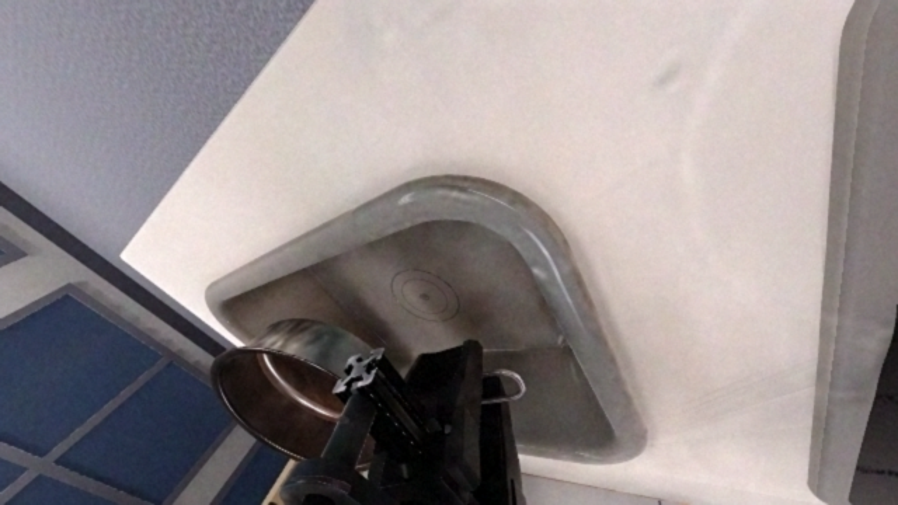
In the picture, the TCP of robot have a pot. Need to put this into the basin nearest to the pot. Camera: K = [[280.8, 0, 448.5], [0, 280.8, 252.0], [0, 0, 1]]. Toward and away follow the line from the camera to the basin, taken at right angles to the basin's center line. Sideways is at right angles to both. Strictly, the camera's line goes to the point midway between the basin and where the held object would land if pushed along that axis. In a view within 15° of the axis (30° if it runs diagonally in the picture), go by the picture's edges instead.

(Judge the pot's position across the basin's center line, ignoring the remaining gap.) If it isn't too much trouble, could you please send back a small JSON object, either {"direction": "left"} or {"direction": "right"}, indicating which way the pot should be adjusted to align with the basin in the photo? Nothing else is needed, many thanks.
{"direction": "right"}

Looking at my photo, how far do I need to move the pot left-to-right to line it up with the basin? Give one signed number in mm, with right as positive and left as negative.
+28.1 mm

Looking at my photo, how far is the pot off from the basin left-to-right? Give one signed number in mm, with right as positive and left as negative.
-28.1 mm

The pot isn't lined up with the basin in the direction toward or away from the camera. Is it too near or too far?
Too far

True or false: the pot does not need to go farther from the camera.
True

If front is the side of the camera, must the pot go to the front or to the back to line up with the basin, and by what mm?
To the front, 13.8 mm.

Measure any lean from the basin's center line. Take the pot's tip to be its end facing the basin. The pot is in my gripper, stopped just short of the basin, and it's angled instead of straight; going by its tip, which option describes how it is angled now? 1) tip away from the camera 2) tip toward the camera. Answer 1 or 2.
1
